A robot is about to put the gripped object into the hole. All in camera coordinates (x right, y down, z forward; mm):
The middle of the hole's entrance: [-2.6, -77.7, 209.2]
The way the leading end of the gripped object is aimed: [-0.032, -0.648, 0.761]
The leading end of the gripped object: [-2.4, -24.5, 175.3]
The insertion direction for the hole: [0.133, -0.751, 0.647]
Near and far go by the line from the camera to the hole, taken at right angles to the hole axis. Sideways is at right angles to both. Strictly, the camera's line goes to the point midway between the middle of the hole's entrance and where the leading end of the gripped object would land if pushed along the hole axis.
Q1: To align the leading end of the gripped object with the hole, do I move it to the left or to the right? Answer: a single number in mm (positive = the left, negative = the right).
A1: 10.2
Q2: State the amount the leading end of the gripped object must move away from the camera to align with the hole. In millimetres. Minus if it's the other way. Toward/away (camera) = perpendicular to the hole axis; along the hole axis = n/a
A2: -7.1
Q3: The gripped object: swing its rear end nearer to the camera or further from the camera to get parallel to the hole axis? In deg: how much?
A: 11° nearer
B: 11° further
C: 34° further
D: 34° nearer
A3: B
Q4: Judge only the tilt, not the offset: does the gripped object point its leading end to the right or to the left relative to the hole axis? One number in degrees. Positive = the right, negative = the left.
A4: -7
